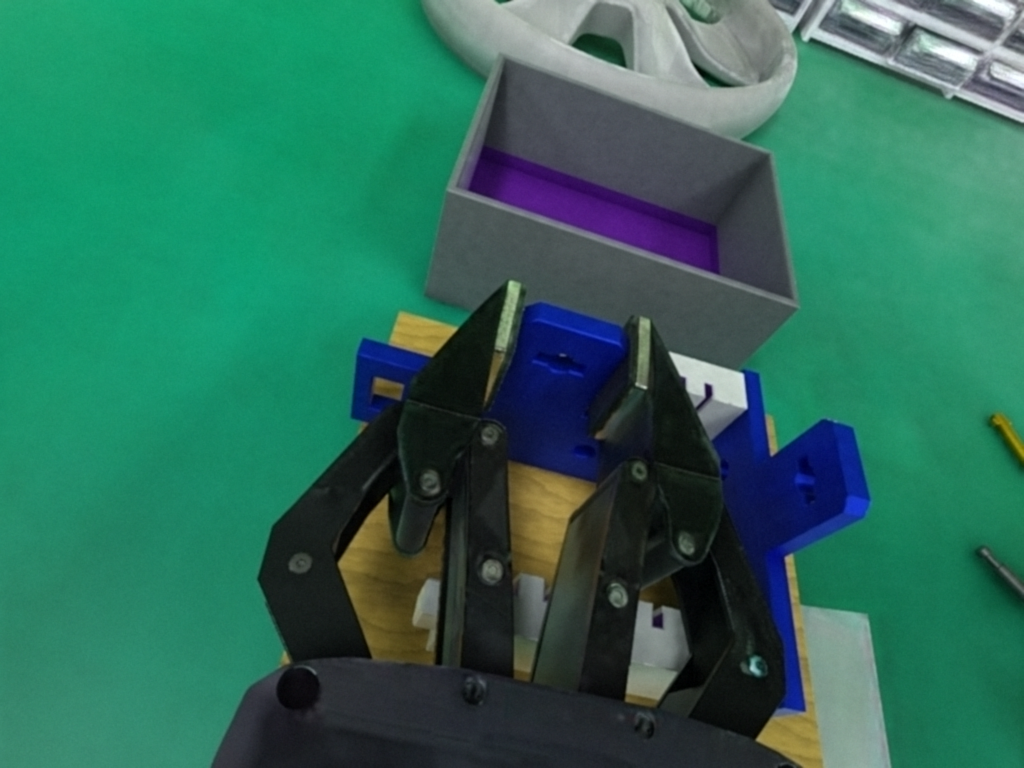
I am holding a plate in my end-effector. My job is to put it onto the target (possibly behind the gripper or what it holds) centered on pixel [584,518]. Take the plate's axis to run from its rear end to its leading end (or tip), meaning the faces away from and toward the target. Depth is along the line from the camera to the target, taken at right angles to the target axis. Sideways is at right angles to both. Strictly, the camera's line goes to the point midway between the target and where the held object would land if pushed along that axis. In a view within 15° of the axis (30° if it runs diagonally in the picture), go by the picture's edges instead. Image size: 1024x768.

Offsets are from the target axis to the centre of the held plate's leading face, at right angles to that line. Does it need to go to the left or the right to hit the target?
right
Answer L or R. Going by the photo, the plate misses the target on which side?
L
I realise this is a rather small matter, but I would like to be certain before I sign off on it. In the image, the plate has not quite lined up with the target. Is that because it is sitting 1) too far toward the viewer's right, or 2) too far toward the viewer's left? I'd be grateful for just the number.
2
